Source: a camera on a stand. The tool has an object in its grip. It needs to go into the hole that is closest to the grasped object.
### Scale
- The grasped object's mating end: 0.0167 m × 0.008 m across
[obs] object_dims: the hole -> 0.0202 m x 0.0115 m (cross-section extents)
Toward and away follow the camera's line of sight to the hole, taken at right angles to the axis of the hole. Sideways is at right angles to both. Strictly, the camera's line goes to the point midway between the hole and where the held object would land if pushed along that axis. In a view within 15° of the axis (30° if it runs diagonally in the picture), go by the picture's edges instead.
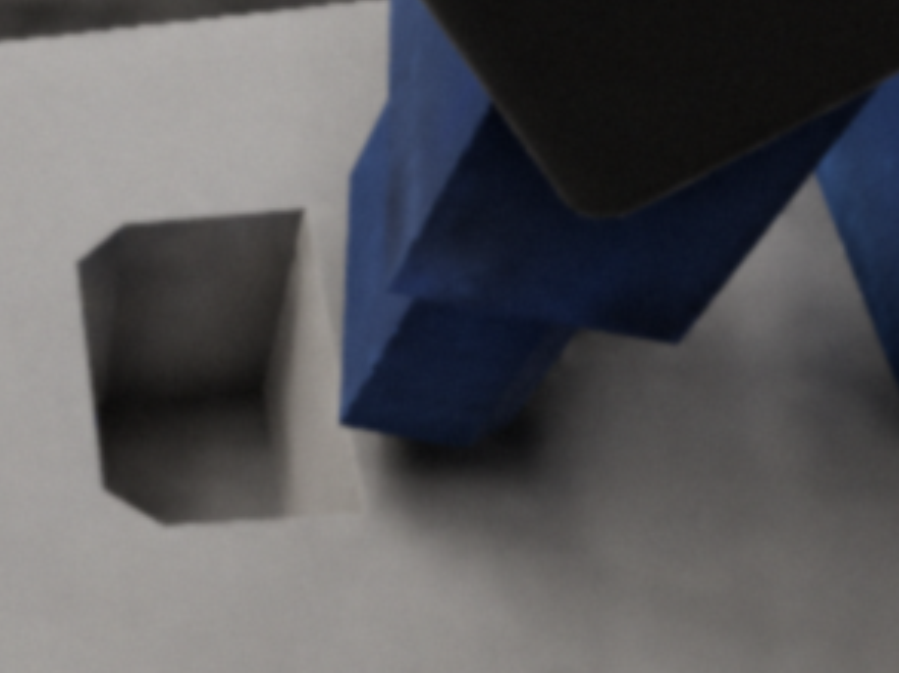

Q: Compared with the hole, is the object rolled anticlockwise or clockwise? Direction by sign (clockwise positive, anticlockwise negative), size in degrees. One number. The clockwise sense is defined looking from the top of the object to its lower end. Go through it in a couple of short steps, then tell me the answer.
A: Across its lower end, its midline runs from (343, 295) to (509, 326)
Matched to the hole, that would run from (344, 305) to (507, 316)
So it's rolled about 10° clockwise
Answer: +10

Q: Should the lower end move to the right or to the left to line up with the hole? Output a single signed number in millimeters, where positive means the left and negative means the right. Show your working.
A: Lower end at (426, 310), hole at (211, 361)
Gap along the axis ≈ 2.3 mm
Pushed straight in, it lands at (412, 350)
Its miss has a component of 192.0 px to the right
Scale that way ≈ 21.44 px/mm
Offset = 192.0 / 21.44 = 9.0 mm
Answer: +9.0

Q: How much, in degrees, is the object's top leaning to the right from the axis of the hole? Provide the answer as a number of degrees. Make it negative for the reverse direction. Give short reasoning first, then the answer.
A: Lower end at (426, 310)
10 mm back along its center line: (545, 112)
If it were straight, that would be at (495, 111)
The difference has a component of 49.5 px to the right
At about 25.62 px/mm, that's 49.5 / 25.62 = 1.9 mm
Its top leans asin(1.9 / 10) = 11° that way, so its lower end points to the left
Answer: +11

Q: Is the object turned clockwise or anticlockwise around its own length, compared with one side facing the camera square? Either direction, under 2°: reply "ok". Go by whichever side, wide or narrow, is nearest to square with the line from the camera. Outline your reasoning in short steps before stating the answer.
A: Across its lower end, its midline runs from (343, 295) to (509, 326)
Square to the camera, that would run from (349, 275) to (504, 347)
So it's rolled about 21° anticlockwise
Answer: anticlockwise

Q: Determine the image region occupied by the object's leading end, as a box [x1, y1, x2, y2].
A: [339, 177, 510, 445]

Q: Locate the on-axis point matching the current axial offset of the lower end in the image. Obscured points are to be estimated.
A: (220, 322)
